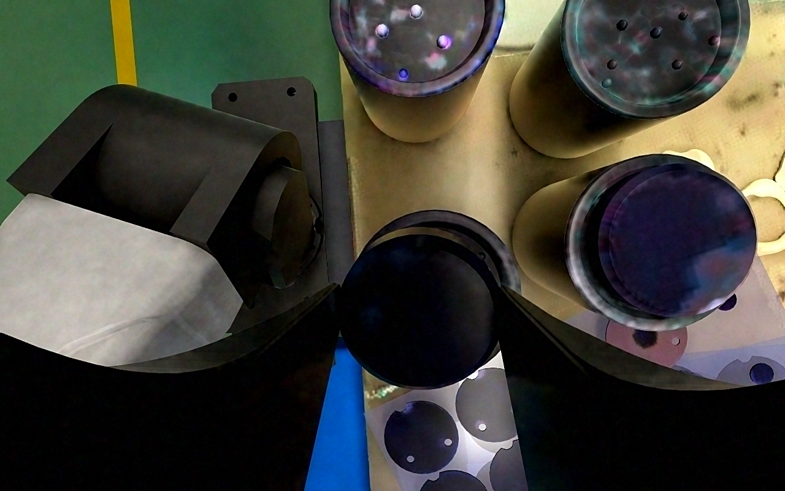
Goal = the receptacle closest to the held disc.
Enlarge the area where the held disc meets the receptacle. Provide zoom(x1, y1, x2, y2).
zoom(270, 160, 590, 480)
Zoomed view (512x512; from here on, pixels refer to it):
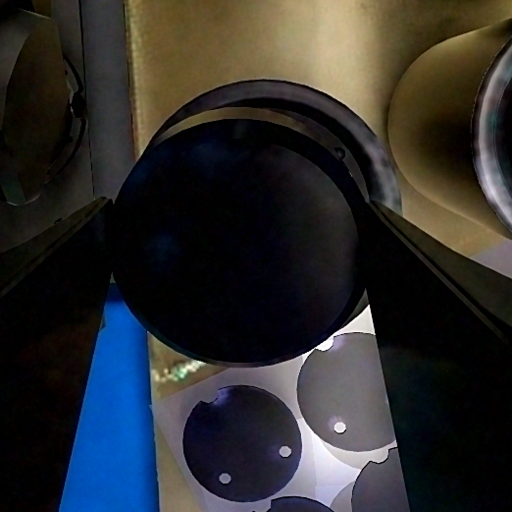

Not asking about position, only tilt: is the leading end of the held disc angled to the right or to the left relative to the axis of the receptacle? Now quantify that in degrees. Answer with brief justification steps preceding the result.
Leading end at [239, 226]
10 mm back along its center line: [238, 241]
If it were straight, that would be at [239, 234]
The difference has a component of 0.6 px to the left
At about 4.42 px/mm, that's 0.6 / 4.42 = 0.1 mm
Its back end leans asin(0.1 / 10) = 1° that way, so its leading end points to the right
Answer: right, 1°

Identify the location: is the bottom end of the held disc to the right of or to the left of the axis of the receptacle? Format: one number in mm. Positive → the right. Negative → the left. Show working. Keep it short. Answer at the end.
Leading end at [239, 226], receptacle at [263, 217]
Gap along the axis ≈ 13.1 mm
Pushed straight in, it lands at [238, 216]
Its miss has a component of 24.9 px to the left
Scale that way ≈ 3.83 px/mm
Offset = 24.9 / 3.83 = 6.5 mm
Answer: -6.5

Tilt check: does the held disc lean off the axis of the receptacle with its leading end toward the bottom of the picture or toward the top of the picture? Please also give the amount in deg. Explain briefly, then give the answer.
Leading end at [239, 226]
10 mm back along its center line: [238, 241]
If it were straight, that would be at [239, 234]
The difference has a component of 7.6 px toward the bottom of the picture
At about 4.39 px/mm, that's 7.6 / 4.39 = 1.7 mm
Its back end leans asin(1.7 / 10) = 10° that way, so its leading end points toward the top of the picture
Answer: up, 10°
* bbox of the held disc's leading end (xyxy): [119, 106, 361, 335]
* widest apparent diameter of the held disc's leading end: 242 px
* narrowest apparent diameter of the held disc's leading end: 227 px
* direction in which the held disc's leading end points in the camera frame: [0.07, -0.22, 0.97]
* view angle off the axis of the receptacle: 10°
